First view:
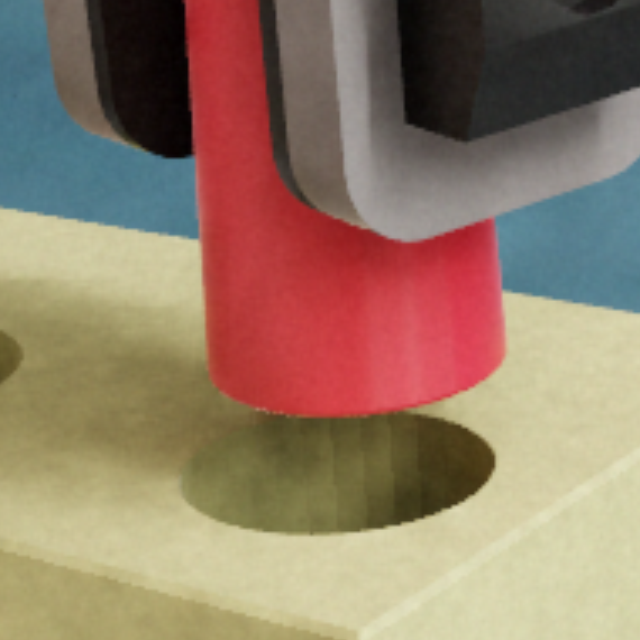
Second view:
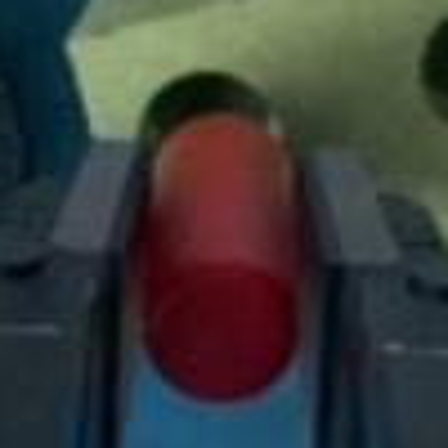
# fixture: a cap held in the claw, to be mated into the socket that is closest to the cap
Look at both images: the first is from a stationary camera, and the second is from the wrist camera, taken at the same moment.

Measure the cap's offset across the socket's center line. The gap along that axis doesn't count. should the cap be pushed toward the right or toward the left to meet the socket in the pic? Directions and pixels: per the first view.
toward the left
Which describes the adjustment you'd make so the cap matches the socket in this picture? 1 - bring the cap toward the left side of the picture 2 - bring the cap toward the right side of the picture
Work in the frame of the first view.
1
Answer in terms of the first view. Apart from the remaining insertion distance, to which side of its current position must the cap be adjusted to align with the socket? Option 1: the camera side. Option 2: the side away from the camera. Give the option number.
1
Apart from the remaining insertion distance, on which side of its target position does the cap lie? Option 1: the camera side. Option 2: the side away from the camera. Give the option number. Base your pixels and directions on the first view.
2
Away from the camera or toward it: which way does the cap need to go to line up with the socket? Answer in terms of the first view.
toward
